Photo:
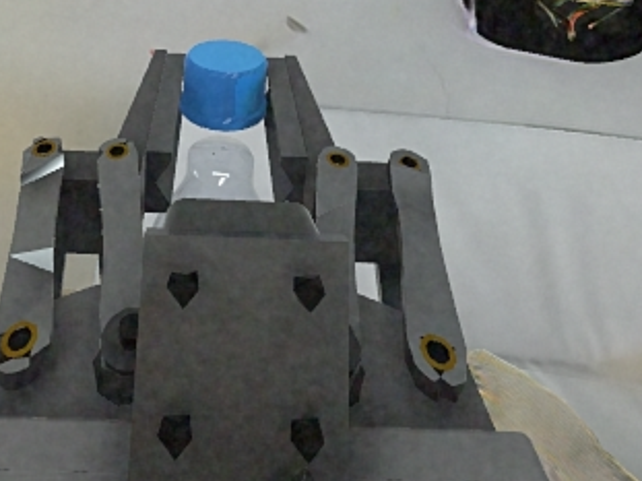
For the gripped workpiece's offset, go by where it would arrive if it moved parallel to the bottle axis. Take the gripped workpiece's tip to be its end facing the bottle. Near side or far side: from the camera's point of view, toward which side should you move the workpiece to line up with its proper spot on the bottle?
Near side
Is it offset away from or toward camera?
Away
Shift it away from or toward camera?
Toward
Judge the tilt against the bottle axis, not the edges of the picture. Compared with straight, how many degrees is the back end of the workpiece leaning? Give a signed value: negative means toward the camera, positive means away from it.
+7°
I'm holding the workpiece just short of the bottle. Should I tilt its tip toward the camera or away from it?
Away from the camera.
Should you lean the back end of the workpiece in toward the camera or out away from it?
toward
